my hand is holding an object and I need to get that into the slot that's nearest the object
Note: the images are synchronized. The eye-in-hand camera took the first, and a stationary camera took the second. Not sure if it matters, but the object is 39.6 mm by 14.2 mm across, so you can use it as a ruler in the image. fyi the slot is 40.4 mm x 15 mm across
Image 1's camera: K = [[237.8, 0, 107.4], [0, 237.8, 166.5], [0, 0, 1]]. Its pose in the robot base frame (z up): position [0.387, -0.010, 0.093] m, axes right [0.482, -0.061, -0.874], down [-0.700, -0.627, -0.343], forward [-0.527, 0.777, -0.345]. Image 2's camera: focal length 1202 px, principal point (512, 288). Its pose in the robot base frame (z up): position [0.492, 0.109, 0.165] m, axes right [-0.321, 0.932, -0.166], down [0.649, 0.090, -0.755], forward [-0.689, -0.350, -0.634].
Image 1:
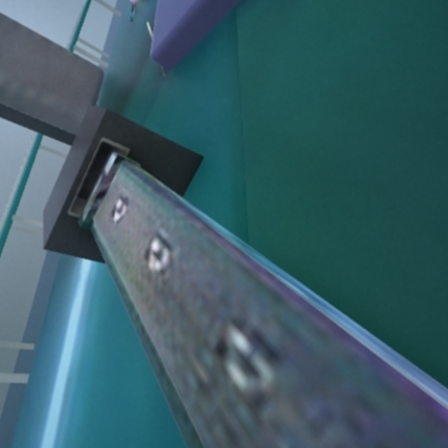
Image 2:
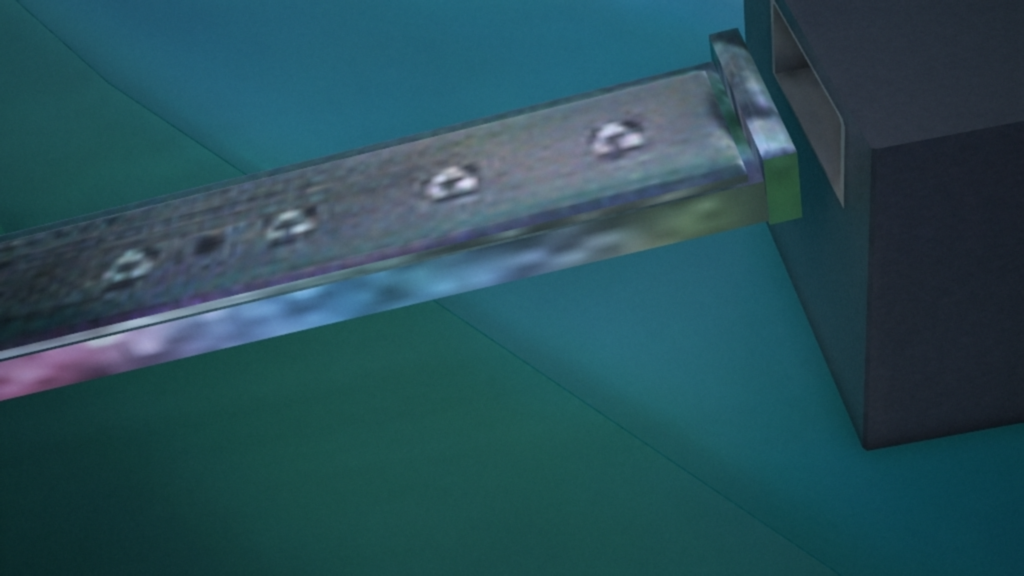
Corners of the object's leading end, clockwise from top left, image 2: (737, 24), (796, 148), (802, 217), (744, 89)
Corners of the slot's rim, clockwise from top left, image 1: (101, 140), (127, 151), (95, 219), (69, 211)
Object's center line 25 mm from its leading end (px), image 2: (627, 150)
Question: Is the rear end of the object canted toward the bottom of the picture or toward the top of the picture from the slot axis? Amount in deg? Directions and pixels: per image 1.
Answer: 2 deg down
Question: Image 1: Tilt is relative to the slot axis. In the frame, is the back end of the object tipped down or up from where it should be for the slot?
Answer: down
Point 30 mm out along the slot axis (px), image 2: (630, 128)
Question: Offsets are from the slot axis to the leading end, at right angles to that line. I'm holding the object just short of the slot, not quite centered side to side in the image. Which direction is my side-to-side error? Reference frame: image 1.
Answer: Rightward.
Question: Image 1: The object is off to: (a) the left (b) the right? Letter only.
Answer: b
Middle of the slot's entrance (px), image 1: (98, 181)
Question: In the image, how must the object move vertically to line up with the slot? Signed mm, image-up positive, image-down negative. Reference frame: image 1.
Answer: +3 mm
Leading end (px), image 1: (106, 191)
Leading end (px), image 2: (768, 116)
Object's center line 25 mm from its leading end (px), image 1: (124, 216)
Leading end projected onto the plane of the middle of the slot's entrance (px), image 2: (802, 109)
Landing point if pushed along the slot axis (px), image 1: (103, 187)
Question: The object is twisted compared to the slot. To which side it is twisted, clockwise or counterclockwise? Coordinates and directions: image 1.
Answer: Clockwise
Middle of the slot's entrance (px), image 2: (804, 94)
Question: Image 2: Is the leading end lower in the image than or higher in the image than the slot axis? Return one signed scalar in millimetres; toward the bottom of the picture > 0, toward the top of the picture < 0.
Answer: +2
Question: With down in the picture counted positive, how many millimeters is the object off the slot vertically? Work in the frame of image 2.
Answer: 2 mm
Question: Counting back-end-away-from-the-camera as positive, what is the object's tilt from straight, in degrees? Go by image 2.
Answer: 2 degrees
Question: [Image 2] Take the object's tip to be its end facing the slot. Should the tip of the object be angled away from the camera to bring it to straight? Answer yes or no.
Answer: yes
